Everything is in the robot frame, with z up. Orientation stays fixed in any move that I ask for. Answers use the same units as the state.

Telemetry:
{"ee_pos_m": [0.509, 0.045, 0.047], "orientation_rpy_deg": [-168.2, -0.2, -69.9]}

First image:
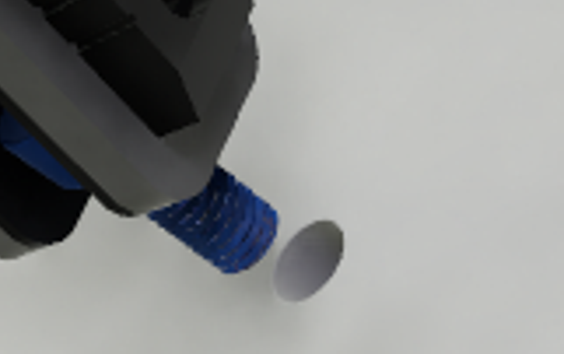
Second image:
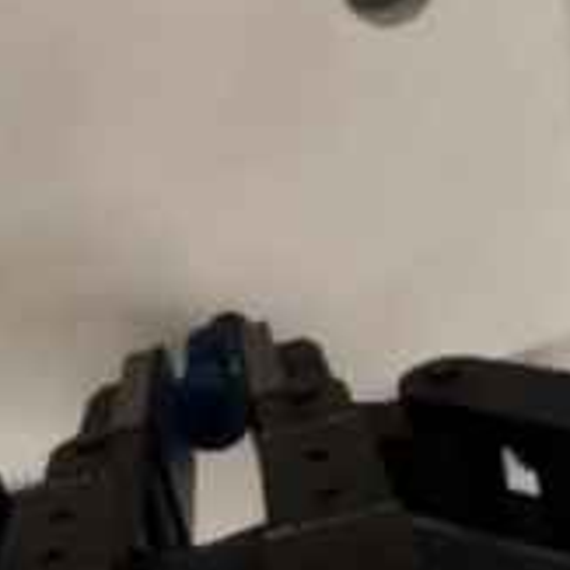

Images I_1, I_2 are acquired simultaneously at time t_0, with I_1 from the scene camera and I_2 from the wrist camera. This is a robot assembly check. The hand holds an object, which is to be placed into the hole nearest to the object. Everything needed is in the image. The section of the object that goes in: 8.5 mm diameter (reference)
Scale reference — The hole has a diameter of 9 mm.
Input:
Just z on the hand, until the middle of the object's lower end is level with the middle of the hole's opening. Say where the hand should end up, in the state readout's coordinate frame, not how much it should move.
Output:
[0.509, 0.045, 0.043]

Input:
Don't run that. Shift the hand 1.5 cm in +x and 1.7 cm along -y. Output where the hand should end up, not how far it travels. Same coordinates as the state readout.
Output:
[0.524, 0.028, 0.047]
